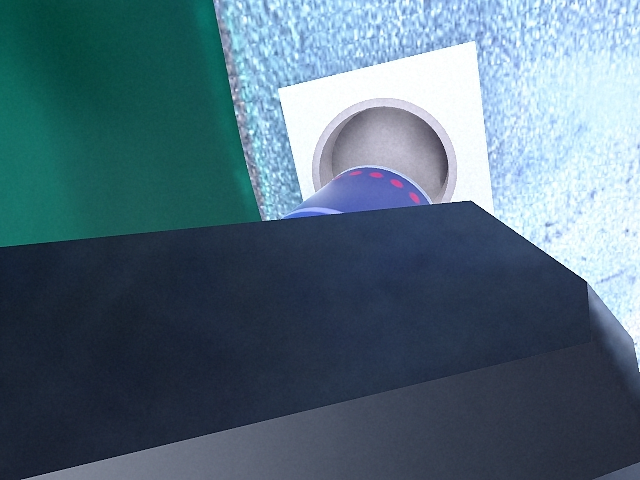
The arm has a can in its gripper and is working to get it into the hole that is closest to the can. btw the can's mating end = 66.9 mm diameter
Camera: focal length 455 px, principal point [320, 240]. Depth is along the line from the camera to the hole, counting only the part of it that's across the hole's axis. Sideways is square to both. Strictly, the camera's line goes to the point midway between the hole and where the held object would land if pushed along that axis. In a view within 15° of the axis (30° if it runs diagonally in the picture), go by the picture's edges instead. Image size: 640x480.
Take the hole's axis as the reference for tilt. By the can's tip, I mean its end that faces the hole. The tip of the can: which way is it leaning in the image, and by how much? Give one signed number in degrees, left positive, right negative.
-8°
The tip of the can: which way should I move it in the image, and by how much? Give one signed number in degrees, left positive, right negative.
8°
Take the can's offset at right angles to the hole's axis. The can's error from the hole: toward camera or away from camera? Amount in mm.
Away from camera, 22.7 mm.
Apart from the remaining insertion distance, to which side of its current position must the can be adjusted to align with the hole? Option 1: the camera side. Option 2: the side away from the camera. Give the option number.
1
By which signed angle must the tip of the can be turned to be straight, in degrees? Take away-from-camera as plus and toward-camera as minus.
+14°
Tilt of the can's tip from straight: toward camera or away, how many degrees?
Toward, 14°
